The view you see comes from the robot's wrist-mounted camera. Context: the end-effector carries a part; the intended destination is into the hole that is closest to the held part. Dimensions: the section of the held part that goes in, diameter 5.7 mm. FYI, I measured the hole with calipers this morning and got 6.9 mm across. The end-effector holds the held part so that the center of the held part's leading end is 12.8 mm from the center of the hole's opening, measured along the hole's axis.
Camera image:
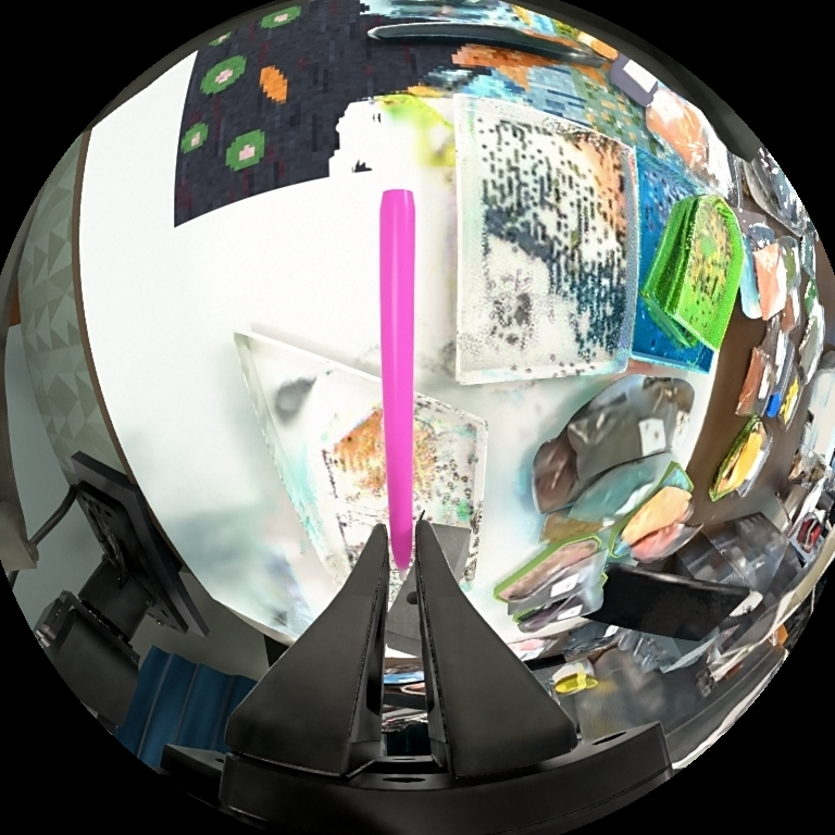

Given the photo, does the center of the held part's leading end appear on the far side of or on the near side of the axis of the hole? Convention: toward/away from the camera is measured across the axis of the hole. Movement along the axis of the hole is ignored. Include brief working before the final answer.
Leading end at [403, 578], hole at [414, 598]
Gap along the axis ≈ 12.8 mm
Pushed straight in, it lands at [407, 595]
Its miss has a component of 4.0 px to the far side
Scale that way ≈ 1.91 px/mm
Offset = 4.0 / 1.91 = 2.1 mm
Final answer: far side
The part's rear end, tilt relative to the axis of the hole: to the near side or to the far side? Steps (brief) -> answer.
Leading end at [403, 578]
50 mm back along its center line: [399, 484]
If it were straight, that would be at [380, 473]
The difference has a component of 11.7 px to the near side
At about 1.96 px/mm, that's 11.7 / 1.96 = 6.0 mm
Its rear end leans asin(6.0 / 50) = 7° that way, so its leading end points to the far side
Final answer: near side
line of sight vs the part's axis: 31°
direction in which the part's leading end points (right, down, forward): [-0.01, 0.88, 0.48]
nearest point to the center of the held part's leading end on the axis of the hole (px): [411, 580]
